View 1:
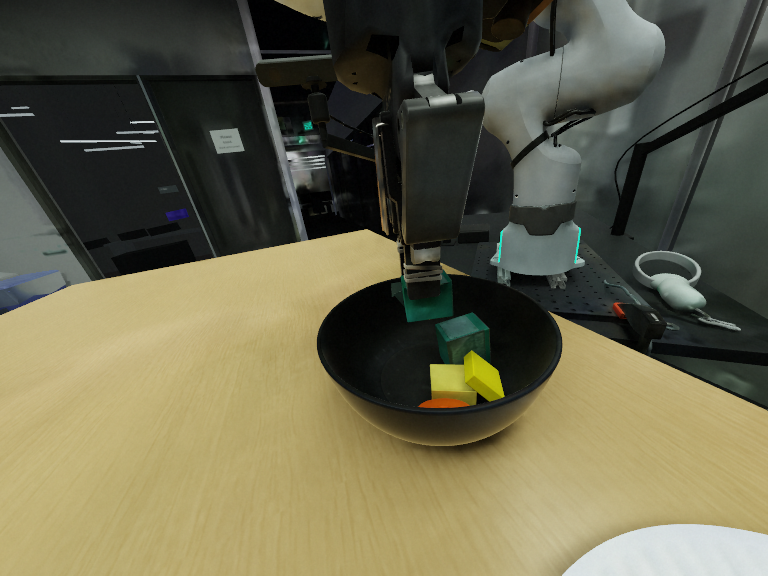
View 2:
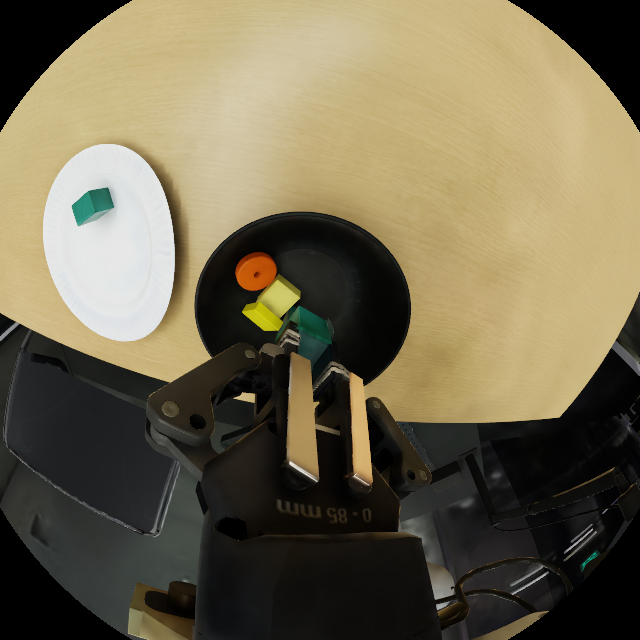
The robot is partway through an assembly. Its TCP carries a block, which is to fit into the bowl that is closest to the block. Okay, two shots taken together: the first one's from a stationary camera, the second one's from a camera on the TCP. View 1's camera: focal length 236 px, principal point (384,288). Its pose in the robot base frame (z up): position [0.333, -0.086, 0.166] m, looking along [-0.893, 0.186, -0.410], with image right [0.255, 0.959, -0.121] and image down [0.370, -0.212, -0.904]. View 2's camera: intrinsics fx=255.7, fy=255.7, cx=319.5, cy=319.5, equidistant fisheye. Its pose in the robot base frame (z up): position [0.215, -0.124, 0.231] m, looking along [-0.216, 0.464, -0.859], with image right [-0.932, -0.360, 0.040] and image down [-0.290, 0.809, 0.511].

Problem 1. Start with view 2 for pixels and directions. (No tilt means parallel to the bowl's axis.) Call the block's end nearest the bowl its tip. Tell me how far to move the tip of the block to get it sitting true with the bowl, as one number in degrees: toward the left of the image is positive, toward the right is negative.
-2°
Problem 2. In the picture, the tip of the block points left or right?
left
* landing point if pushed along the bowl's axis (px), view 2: (302,327)
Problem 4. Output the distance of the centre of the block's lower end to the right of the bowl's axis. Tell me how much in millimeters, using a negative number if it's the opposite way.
-0.2
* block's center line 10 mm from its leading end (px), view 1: (425,300)
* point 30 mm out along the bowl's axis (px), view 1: (425,279)
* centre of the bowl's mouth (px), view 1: (427,314)
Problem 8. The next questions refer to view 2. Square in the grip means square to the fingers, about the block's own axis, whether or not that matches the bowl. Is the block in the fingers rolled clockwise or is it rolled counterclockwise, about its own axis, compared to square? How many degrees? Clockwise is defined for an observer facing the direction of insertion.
clockwise, 3°
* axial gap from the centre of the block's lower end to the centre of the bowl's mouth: 3.0 mm
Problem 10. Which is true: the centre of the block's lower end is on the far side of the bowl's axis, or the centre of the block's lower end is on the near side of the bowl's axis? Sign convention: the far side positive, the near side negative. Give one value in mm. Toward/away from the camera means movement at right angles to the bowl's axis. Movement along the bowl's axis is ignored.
-0.5
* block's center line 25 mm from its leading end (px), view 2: (302,349)
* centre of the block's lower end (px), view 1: (426,311)
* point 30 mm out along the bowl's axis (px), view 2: (301,352)
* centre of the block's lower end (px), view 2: (301,329)
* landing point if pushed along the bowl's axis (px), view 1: (426,314)
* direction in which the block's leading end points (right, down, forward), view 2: [-0.08, -0.50, 0.86]
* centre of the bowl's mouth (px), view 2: (302,328)
